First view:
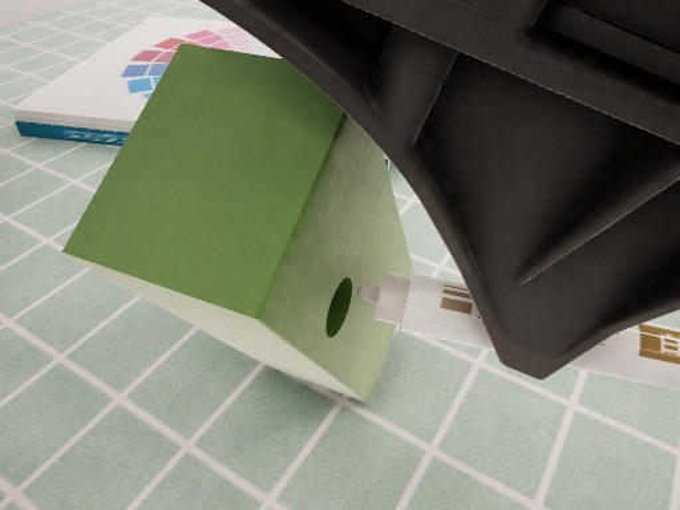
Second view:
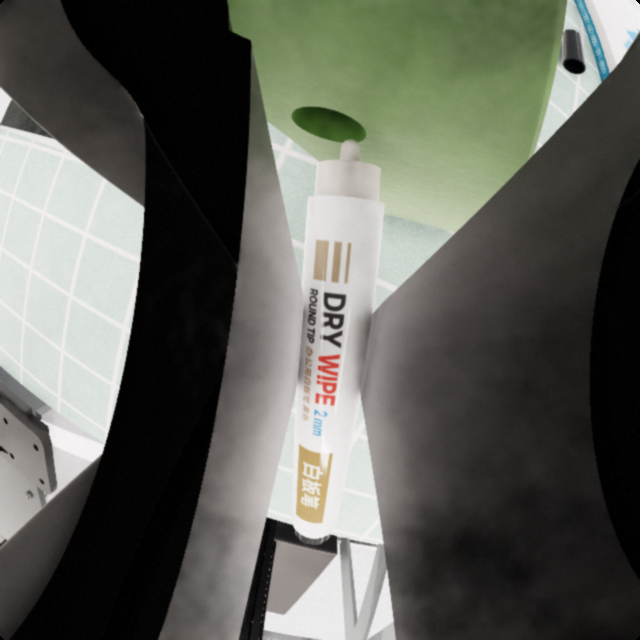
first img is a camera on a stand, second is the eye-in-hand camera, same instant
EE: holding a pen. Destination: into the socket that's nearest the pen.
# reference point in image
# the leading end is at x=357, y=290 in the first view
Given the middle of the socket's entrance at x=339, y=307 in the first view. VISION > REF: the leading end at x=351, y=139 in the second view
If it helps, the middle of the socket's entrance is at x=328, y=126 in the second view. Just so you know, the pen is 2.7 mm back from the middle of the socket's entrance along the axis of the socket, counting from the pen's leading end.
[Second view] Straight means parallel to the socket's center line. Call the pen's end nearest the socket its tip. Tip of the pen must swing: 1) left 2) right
2

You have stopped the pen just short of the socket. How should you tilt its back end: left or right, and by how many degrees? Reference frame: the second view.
Left, 12.5°

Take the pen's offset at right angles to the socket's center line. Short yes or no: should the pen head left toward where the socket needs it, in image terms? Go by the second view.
Yes

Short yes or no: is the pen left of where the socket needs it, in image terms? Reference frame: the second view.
No

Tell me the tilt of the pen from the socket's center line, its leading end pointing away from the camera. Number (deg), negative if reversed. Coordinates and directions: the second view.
-5.2

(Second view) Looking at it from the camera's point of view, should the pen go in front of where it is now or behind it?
behind

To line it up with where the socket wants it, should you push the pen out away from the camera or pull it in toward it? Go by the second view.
Push out
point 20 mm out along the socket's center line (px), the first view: x=411, y=330
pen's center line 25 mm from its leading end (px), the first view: x=449, y=310
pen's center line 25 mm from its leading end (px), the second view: x=341, y=256
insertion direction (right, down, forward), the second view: [0.29, -0.94, -0.19]
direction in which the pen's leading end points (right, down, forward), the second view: [0.08, -0.95, -0.29]
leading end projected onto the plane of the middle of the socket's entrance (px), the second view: x=354, y=128
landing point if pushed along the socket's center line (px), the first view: x=348, y=287

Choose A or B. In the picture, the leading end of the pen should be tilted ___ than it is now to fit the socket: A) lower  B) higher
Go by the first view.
B

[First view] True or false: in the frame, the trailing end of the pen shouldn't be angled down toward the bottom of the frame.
False

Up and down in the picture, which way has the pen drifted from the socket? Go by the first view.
Up
